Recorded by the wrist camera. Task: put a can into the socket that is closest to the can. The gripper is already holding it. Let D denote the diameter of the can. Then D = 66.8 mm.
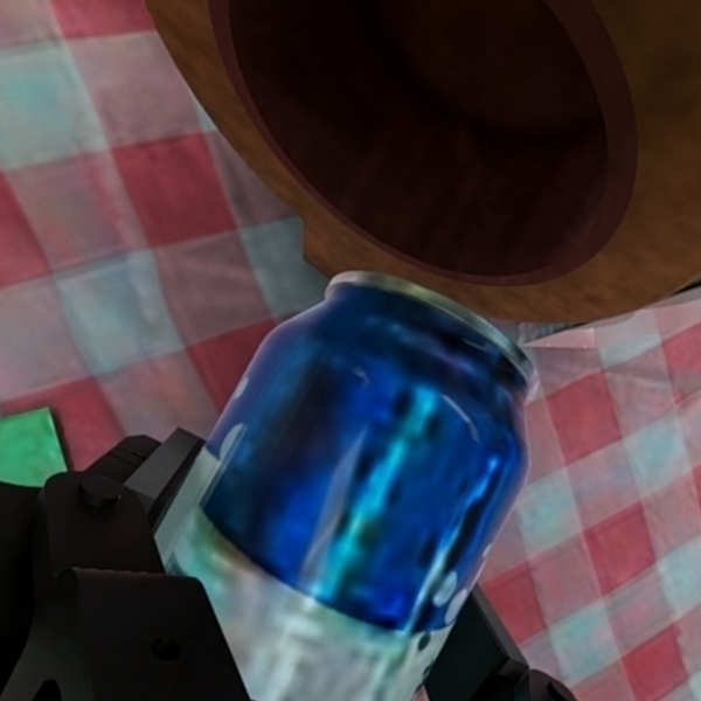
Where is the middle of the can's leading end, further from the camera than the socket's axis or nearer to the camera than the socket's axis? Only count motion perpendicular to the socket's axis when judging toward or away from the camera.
Further
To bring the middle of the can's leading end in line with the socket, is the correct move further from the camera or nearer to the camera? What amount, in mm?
27.1 mm nearer
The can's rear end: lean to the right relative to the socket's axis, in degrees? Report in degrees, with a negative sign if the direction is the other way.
+0.8
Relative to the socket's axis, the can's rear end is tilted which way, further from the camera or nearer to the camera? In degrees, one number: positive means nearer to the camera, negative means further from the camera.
-0.3
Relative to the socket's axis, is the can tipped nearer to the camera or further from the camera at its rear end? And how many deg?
0.3° further
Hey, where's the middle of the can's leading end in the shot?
[430, 342]
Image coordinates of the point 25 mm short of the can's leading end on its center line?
[380, 434]
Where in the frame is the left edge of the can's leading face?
[330, 284]
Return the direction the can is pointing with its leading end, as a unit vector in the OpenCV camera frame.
[0.47, -0.88, 0.06]
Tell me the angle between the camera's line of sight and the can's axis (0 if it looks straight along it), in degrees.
71.7
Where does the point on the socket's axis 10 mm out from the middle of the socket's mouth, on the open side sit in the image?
[379, 198]
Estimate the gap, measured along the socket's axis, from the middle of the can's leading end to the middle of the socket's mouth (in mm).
18.3
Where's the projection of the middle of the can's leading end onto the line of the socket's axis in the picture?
[356, 238]
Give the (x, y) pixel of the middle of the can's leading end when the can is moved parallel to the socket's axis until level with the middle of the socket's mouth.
[466, 276]
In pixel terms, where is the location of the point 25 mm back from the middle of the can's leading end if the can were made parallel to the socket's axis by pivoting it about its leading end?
[379, 434]
